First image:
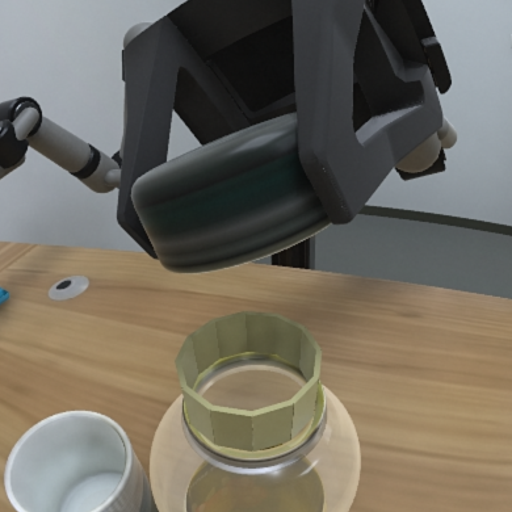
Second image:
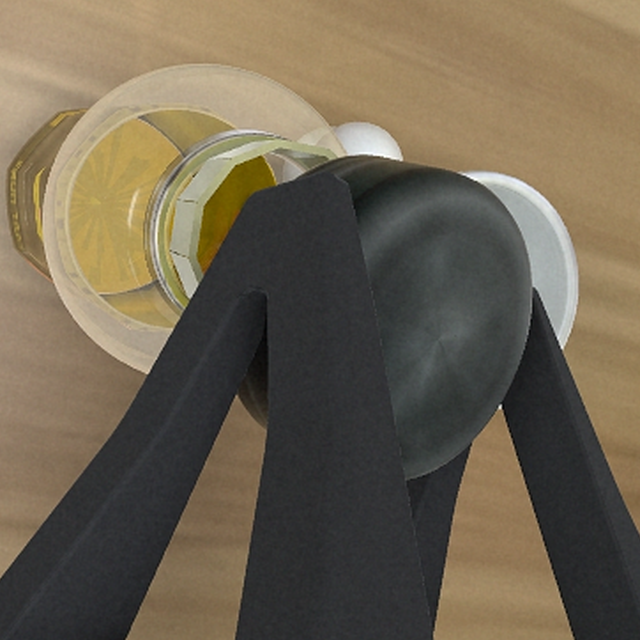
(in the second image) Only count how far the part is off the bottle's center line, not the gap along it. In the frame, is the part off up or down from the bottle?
down
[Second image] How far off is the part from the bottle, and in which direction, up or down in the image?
6.5 mm down
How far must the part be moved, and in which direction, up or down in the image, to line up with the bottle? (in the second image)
6.5 mm up
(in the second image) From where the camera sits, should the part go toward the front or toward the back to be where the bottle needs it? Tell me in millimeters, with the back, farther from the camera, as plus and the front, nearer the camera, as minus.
+1.2 mm
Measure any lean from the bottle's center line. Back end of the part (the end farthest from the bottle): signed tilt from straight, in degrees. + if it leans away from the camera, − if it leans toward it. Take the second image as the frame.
18°
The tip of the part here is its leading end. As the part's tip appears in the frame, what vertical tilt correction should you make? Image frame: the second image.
Tip tilted down
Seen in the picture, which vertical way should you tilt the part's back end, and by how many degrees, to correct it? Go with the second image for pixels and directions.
Up, 2°
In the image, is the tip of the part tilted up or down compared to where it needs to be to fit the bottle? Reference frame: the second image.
up
